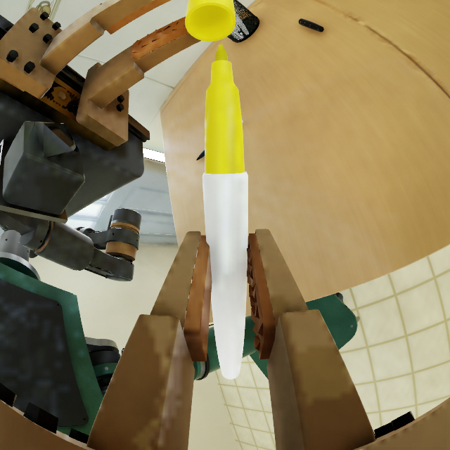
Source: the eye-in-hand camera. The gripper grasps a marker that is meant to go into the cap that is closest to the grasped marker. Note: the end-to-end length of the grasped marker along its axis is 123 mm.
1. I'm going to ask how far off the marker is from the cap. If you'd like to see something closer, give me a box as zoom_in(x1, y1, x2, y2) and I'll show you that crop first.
zoom_in(150, 0, 300, 150)
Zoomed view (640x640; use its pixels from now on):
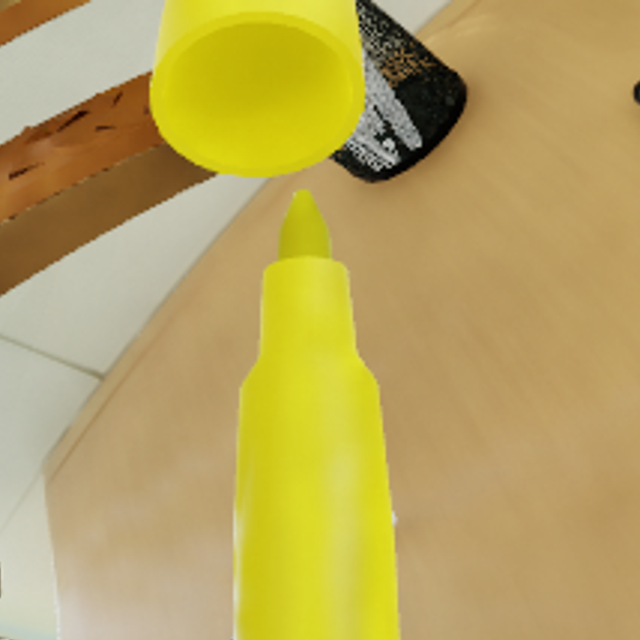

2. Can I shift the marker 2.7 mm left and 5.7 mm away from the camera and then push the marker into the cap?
No. That move goes the wrong way. Tilt the marker's rear end 28.8 deg toward the camera, pivoting on its leading end. Shift the marker 2.7 mm left and 5.7 mm toward the camera. Then push it straight in.

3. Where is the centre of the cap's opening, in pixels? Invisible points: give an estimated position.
[257, 97]

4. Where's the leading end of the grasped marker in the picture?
[302, 193]

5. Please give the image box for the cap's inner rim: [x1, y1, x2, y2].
[162, 22, 351, 168]

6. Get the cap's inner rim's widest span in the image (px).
189 px

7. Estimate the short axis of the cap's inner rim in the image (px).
145 px

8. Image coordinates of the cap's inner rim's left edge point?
[162, 104]

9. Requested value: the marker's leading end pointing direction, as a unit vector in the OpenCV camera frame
[-0.03, -0.94, -0.33]

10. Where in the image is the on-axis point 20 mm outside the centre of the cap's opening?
[255, 277]

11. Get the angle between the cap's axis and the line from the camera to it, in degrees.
27.6 deg

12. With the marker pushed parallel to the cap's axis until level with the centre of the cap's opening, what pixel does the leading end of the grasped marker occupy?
[301, 166]

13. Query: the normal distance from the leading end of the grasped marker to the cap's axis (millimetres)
6.3 mm
